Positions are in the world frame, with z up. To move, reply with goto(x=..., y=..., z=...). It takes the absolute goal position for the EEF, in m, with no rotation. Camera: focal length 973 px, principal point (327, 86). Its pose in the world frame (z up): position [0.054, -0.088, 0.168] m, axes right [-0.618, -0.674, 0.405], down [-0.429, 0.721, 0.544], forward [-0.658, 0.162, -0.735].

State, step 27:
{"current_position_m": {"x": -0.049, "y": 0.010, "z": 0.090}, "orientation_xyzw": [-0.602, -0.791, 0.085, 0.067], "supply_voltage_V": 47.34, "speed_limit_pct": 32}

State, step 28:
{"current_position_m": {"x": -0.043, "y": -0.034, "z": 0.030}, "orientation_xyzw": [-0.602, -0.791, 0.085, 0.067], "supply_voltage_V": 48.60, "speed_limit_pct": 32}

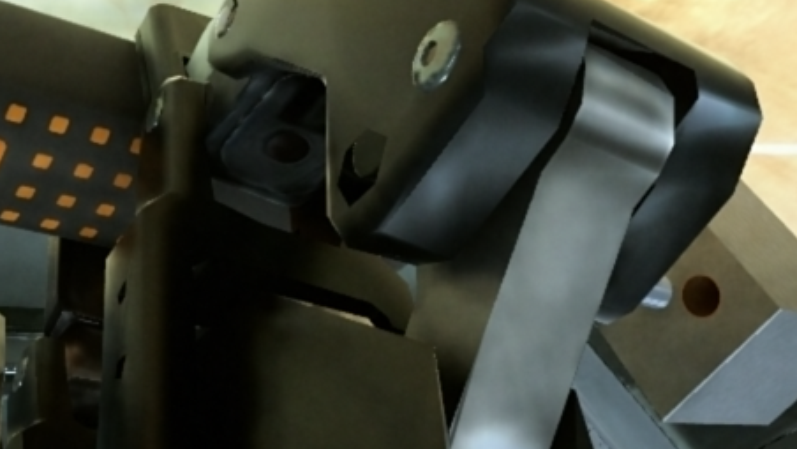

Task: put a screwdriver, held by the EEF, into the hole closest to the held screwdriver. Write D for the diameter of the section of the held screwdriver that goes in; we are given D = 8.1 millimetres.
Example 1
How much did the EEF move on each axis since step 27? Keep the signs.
{"x": 0.006, "y": -0.044, "z": -0.060}
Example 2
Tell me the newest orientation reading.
[-0.602, -0.791, 0.085, 0.067]
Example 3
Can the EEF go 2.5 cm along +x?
goto(x=-0.018, y=-0.034, z=0.030)
